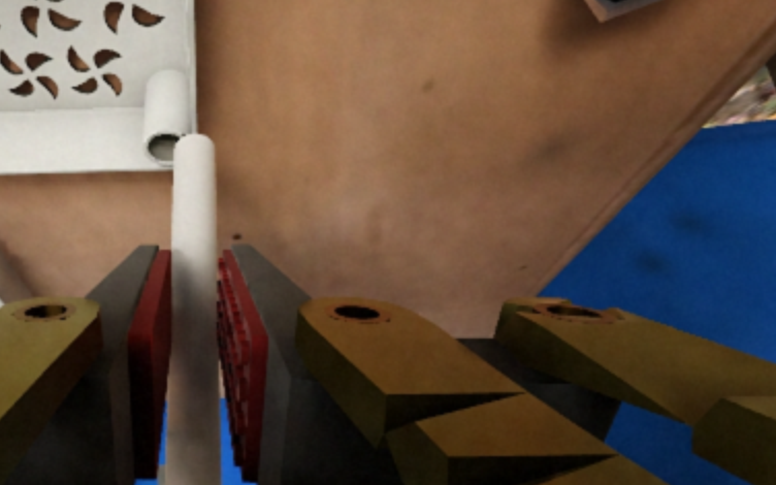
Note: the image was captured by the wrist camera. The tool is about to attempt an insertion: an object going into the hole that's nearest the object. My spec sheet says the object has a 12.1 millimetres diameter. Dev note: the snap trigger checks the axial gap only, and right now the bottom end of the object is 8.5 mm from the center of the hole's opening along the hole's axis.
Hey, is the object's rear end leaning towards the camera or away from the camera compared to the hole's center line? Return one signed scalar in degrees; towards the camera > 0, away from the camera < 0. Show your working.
If it were straight, the object would be seen about 48° from end-on
It's seen about 43° from end-on
Its rear end leans 48 - 43 = 5° towards the camera, so its leading end points away from the camera
=> 5
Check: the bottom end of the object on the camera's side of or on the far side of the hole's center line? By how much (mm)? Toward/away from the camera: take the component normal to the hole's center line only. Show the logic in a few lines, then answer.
Leading end at x=194, y=150, hole at x=167, y=149
Gap along the axis ≈ 8.5 mm
Pushed straight in, it lands at x=194, y=127
Its miss has a component of 22.7 px towards the camera
Scale that way ≈ 2.41 px/mm
Offset = 22.7 / 2.41 = 9.4 mm
=> camera's side, 9.4 mm
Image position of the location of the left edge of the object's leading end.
x=174, y=149
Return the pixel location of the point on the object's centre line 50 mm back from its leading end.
x=194, y=296
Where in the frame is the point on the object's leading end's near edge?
x=195, y=132
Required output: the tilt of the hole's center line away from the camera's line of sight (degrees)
48°
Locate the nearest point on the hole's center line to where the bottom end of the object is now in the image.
x=166, y=171
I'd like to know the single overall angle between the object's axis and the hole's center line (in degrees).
5°
